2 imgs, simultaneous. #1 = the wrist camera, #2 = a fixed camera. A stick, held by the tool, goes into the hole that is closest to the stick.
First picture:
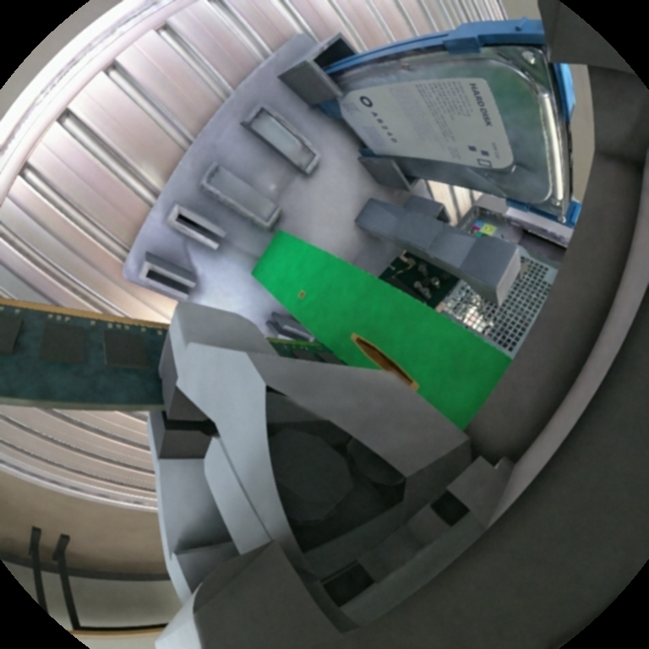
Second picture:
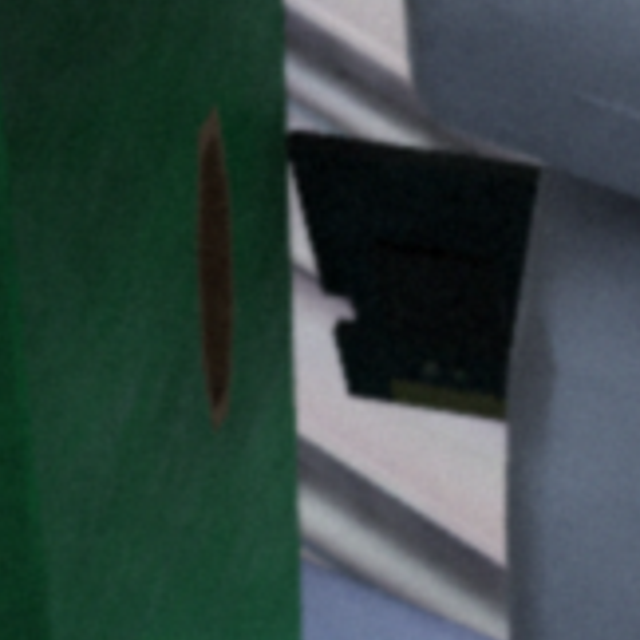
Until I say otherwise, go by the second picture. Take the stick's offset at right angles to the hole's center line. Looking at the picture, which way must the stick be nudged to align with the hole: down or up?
Down
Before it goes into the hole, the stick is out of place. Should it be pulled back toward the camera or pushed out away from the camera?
Pulled back
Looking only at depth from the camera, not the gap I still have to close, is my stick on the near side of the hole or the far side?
It's on the far side.
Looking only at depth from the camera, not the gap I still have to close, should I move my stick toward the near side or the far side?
Toward the near side.
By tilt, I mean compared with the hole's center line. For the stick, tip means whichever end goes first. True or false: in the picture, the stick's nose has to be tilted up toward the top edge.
True
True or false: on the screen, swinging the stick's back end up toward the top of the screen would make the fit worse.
True
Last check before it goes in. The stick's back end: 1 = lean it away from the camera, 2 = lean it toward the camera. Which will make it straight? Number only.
1
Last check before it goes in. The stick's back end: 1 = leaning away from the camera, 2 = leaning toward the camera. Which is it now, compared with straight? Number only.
2
